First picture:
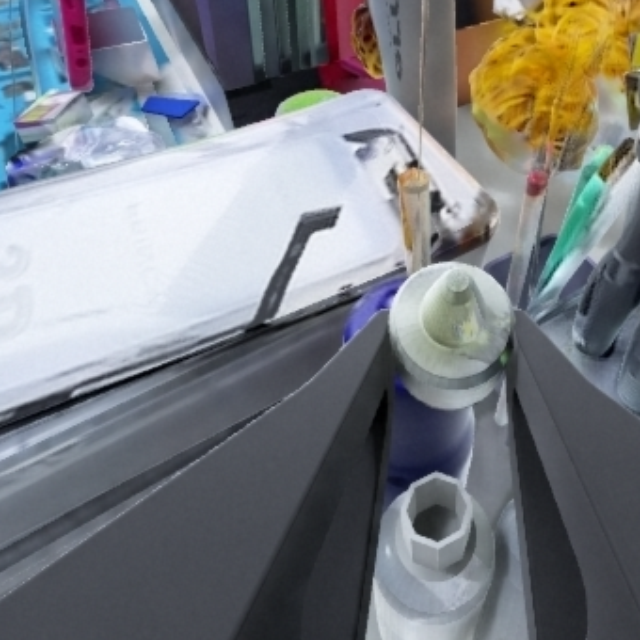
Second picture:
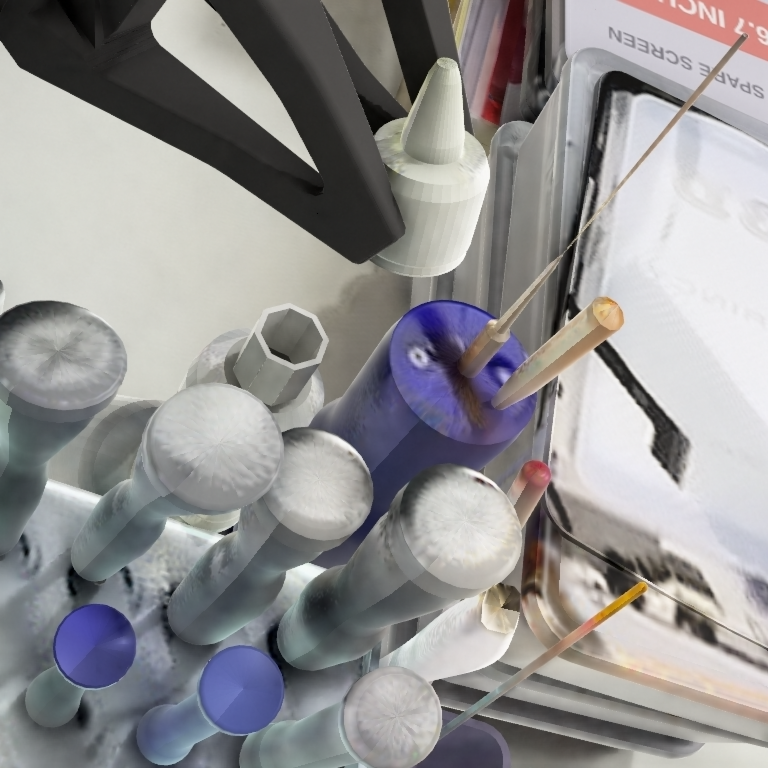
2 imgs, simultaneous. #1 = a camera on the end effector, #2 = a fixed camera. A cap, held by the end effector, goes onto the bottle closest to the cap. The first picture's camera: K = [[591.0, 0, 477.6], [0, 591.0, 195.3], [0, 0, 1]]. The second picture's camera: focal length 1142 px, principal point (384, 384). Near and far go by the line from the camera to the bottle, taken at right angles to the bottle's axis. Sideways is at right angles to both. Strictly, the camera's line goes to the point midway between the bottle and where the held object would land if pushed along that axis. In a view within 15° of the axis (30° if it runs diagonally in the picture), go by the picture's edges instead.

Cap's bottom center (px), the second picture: (409, 237)
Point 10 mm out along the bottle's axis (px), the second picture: (306, 313)
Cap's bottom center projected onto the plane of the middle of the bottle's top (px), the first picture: (445, 467)
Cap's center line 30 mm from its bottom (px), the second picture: (441, 108)
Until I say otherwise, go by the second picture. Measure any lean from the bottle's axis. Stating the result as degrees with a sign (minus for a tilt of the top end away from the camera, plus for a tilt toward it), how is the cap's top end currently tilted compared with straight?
-4°
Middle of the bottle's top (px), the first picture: (436, 508)
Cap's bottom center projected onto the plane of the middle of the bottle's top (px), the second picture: (316, 371)
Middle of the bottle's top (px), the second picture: (292, 335)
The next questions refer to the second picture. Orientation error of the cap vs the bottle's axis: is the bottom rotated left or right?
Right
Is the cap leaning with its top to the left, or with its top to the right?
Top to the left
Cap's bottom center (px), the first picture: (448, 353)
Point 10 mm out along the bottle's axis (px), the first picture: (436, 493)
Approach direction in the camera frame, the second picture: [-0.38, 0.47, 0.80]
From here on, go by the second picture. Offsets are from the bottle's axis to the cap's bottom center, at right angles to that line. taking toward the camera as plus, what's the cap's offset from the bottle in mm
+5 mm
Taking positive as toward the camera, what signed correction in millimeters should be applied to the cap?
-5 mm
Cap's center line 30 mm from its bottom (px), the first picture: (451, 299)
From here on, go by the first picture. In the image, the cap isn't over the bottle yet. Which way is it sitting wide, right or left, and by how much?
Right, 2 mm
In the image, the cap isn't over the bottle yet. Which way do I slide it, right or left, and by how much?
Left, 2 mm
